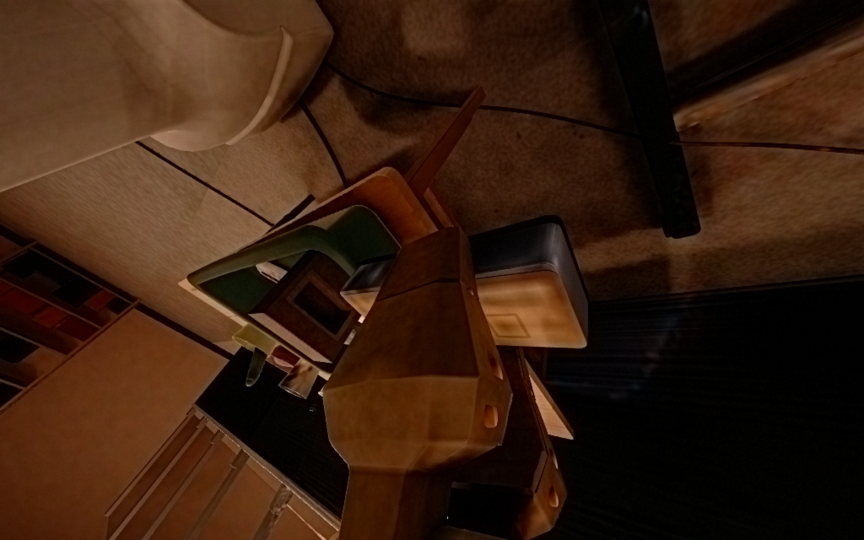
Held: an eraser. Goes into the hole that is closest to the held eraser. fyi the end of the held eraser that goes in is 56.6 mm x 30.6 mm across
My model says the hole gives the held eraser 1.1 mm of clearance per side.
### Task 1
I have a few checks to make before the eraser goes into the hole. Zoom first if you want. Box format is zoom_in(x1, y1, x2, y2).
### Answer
zoom_in(190, 30, 690, 530)
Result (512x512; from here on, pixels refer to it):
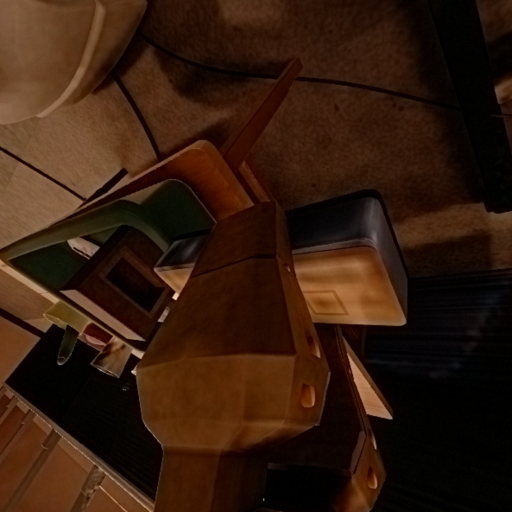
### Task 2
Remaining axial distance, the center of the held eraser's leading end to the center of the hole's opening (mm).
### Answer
108.3 mm
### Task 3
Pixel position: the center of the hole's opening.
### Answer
(138, 282)
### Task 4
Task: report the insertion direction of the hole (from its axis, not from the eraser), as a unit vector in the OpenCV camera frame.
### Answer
[-0.79, 0.13, 0.60]
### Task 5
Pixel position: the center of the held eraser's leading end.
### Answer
(189, 278)
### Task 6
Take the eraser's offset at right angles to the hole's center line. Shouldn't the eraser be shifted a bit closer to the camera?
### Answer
No
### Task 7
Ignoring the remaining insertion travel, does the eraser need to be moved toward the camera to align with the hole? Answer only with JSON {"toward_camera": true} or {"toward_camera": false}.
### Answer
{"toward_camera": false}
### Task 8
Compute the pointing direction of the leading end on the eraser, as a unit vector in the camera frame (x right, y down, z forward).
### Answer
[-0.77, 0.13, 0.62]
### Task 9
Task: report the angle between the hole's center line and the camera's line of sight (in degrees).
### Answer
30.6
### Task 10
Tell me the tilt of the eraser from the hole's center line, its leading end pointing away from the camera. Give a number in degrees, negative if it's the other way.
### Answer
1.2
